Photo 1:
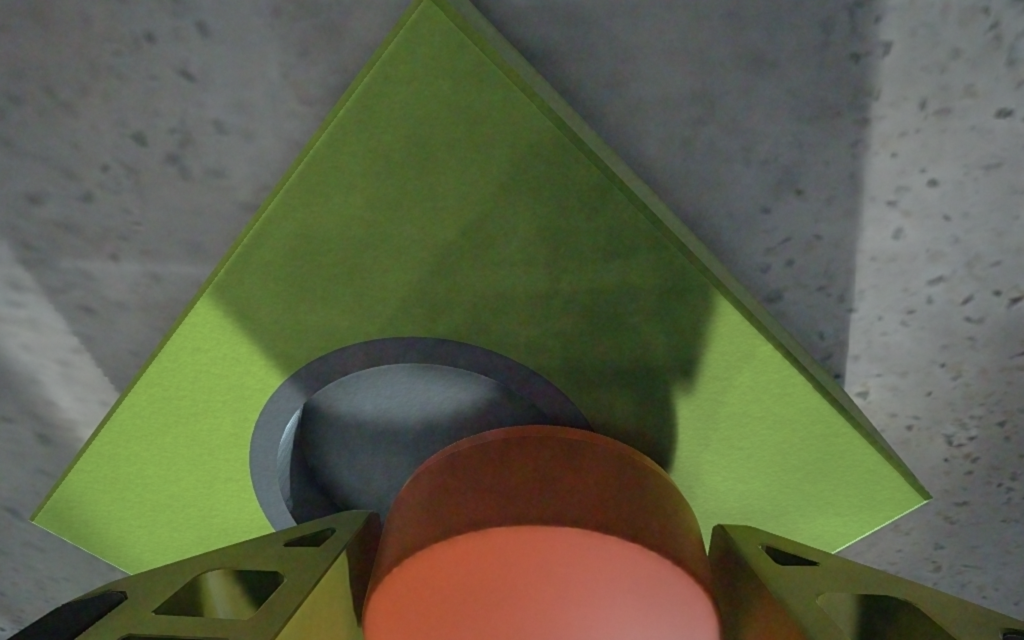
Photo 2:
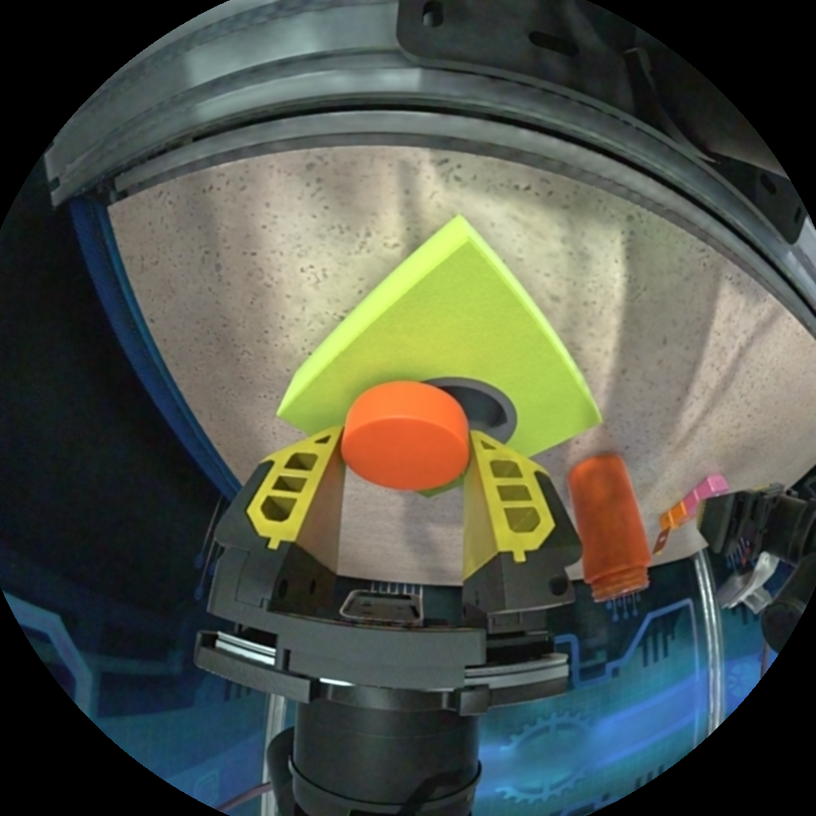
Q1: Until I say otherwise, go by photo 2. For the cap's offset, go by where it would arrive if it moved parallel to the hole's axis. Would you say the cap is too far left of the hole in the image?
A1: Yes

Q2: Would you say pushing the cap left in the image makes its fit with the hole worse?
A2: Yes

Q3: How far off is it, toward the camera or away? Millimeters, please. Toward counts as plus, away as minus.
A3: +6.5 mm
